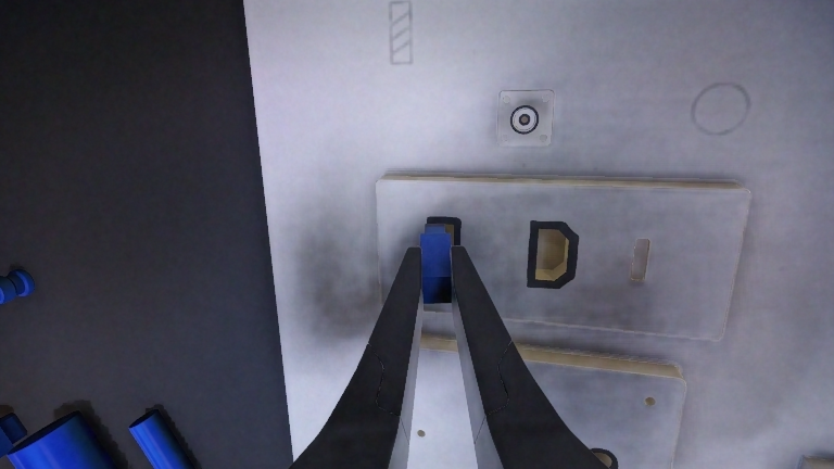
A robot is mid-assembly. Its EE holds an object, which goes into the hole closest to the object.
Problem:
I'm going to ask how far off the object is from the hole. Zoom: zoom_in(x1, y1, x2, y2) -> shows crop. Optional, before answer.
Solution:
zoom_in(350, 180, 500, 330)
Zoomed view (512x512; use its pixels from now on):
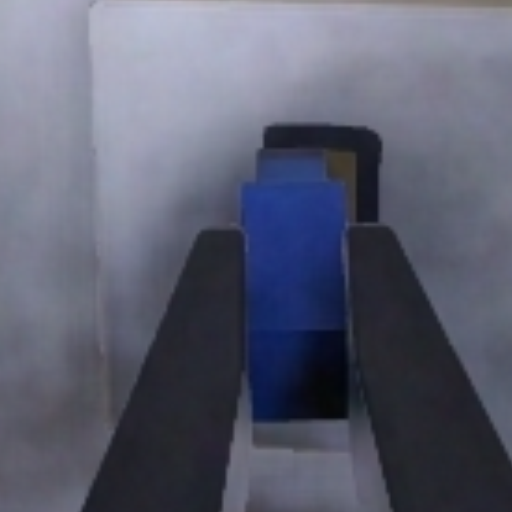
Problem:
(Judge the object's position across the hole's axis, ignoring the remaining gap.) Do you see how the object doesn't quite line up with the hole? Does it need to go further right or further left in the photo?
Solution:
It needs to go further right.
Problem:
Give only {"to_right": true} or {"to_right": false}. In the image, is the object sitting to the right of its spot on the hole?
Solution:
{"to_right": false}
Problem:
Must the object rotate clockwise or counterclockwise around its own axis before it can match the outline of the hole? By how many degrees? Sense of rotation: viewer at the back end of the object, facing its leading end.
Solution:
0°
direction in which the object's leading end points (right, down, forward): [0.01, -0.48, 0.88]
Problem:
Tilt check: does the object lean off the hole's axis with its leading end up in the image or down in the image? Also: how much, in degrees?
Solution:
12° up
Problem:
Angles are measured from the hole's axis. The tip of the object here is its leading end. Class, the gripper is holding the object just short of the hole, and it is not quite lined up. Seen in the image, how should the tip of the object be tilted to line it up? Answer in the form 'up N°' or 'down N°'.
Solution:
down 12°
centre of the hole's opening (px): [320, 239]
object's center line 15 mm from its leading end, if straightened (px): [260, 276]
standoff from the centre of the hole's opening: 3.3 mm
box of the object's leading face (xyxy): [257, 146, 325, 304]
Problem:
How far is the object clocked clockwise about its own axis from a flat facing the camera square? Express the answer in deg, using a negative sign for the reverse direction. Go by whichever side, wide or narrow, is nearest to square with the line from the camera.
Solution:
+2
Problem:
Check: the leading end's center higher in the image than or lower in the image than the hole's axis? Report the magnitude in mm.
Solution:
2.1 mm higher
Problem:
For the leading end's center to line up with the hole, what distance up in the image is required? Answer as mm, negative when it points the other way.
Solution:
-2.1
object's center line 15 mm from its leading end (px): [296, 309]
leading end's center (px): [292, 227]
